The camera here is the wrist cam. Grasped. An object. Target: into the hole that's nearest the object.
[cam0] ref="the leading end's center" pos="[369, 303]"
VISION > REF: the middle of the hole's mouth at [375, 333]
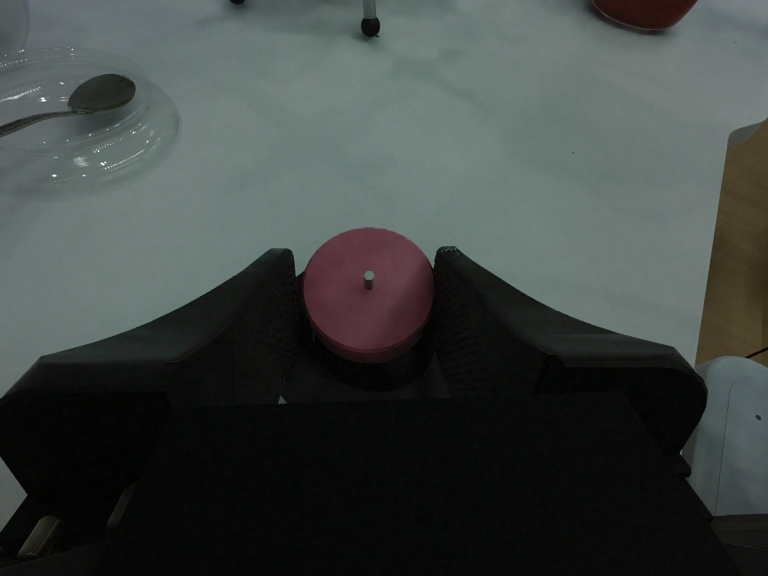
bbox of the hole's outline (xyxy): [312, 284, 435, 391]
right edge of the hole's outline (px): [435, 346]
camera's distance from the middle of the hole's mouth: 13.2 cm
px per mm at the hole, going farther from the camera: 2.8
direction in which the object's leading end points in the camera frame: [-0.02, 0.38, 0.93]
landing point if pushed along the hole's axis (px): [366, 319]
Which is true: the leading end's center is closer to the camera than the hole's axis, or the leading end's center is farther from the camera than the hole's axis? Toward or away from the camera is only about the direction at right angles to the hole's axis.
farther
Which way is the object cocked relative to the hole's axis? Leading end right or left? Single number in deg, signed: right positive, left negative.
4
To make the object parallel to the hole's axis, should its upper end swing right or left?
right
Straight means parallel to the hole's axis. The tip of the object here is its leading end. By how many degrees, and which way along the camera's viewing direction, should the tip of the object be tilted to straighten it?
16° toward the camera
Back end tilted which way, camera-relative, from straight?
Toward the camera.
